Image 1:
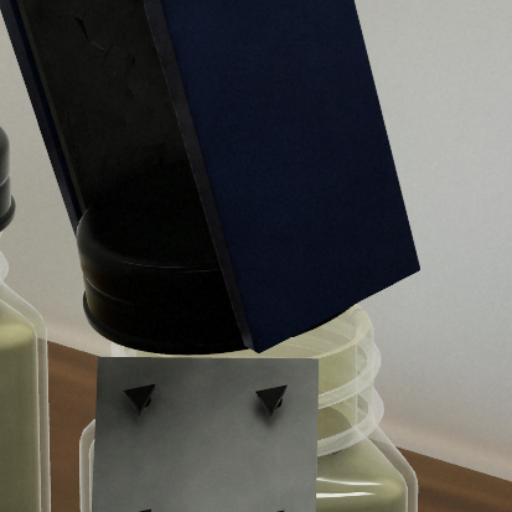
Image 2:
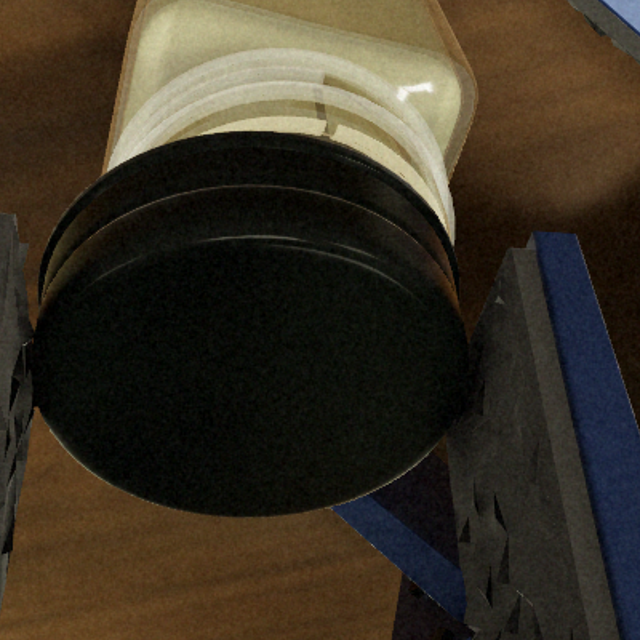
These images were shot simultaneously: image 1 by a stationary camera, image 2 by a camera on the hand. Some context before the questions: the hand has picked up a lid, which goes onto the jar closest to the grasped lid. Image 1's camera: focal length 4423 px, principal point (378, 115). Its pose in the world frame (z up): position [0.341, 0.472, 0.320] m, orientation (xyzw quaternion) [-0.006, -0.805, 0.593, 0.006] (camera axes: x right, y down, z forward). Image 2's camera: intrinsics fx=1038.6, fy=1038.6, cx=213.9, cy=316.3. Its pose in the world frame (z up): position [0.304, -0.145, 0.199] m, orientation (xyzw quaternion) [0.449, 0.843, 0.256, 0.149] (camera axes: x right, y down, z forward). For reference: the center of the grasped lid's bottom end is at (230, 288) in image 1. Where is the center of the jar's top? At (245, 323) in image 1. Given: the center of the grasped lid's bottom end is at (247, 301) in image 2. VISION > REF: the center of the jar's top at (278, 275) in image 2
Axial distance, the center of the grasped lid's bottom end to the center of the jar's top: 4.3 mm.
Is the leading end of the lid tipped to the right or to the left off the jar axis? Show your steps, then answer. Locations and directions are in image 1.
Leading end at (230, 288)
10 mm back along its center line: (219, 224)
If it were straight, that would be at (229, 221)
The difference has a component of 10.1 px to the left
At about 7.19 px/mm, that's 10.1 / 7.19 = 1.4 mm
Its tail end leans asin(1.4 / 10) = 8° that way, so its leading end points to the right
Answer: Right
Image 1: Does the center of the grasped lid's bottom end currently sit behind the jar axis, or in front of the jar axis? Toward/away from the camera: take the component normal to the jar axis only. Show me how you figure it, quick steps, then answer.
Image 1: leading end at (230, 288), jar at (245, 323)
Image 2: leading end at (247, 301), jar at (278, 275)
Let g be the gap along the axis, d the offset away from image 1's camera, and s the offset to the right in image 1
s ≈ -2.1 mm
In image 1 it looks 4.8 mm out along the axis: 0.94 g + 0.34 d = 4.8
In image 2 it looks -3.2 mm across the axis (right is positive): -0.8 d + 0.61 s = -3.2
Solving: g = 4.2 mm, d = 2.4 mm
Answer: Behind
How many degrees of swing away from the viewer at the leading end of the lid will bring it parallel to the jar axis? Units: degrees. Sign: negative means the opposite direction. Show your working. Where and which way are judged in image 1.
Leading end at (230, 288)
10 mm back along its center line: (219, 224)
If it were straight, that would be at (229, 221)
The difference has a component of 2.3 px toward the viewer
At about 2.3 px/mm, that's 2.3 / 2.3 = 1.0 mm
Its tail end leans asin(1.0 / 10) = 6° that way, so its leading end points away from the viewer
Answer: -6
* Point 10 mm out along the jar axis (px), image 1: (245, 255)
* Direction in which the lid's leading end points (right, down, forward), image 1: [0.14, 0.91, 0.39]
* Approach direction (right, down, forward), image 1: [0.00, 0.95, 0.30]
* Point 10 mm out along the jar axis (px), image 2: (281, 331)
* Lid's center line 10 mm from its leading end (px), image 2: (248, 376)
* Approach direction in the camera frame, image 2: [0.02, -0.57, 0.82]
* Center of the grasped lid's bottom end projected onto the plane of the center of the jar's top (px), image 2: (247, 278)
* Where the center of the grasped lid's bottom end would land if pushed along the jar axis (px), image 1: (230, 317)
